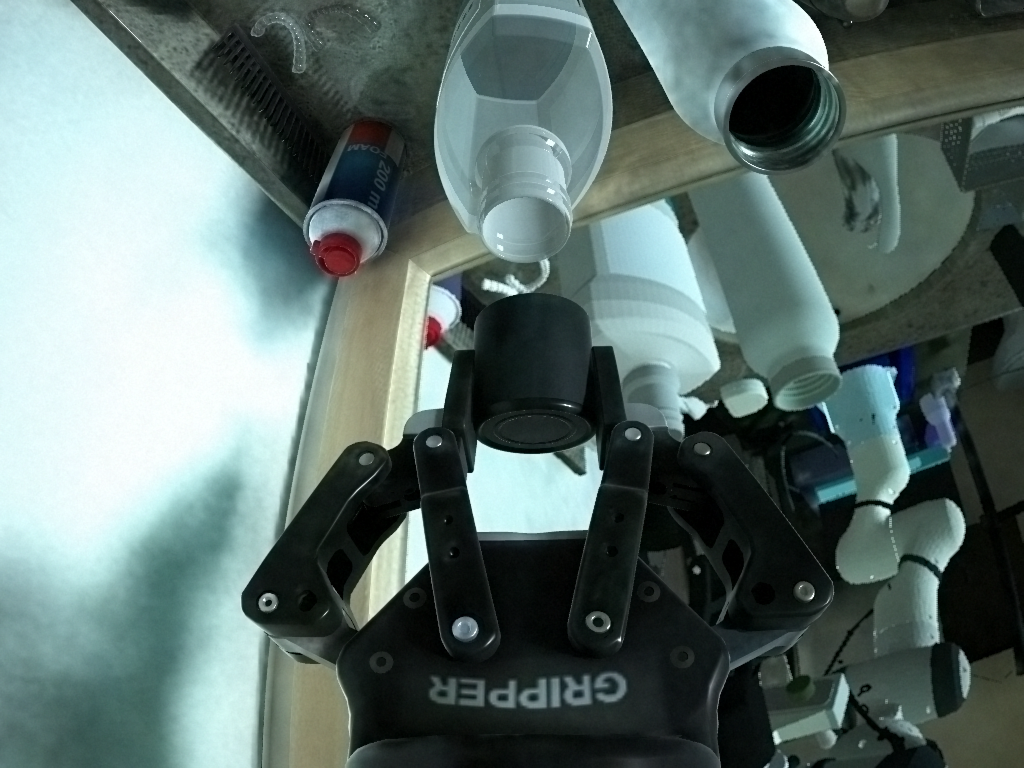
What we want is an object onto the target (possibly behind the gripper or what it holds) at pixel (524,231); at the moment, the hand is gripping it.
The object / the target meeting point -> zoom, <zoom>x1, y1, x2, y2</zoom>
<zoom>380, 140, 800, 560</zoom>
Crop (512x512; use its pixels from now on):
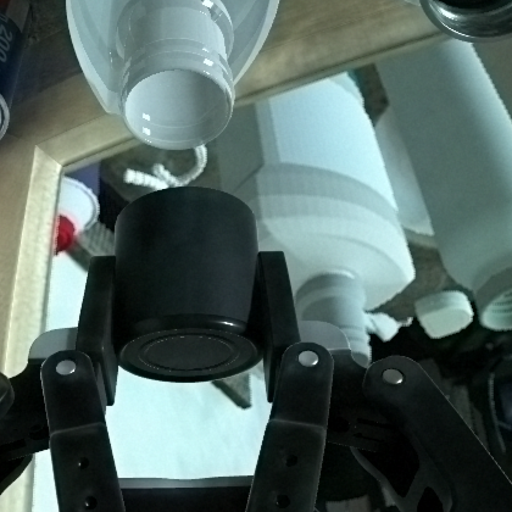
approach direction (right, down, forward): [-0.01, -0.84, 0.54]
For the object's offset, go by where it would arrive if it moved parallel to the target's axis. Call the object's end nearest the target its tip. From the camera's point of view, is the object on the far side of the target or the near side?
The far side
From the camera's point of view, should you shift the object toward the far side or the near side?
The near side
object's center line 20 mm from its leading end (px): [187, 288]
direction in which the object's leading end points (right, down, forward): [0.00, -0.88, 0.47]
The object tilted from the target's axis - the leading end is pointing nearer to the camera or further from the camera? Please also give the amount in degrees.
5° nearer
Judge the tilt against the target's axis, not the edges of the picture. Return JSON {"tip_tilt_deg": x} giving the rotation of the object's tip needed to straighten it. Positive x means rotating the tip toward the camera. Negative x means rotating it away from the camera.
{"tip_tilt_deg": -5}
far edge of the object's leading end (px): [187, 264]
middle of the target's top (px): [176, 111]
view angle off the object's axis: 56°
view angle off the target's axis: 41°
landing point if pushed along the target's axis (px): [182, 149]
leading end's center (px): [185, 228]
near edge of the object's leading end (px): [184, 184]
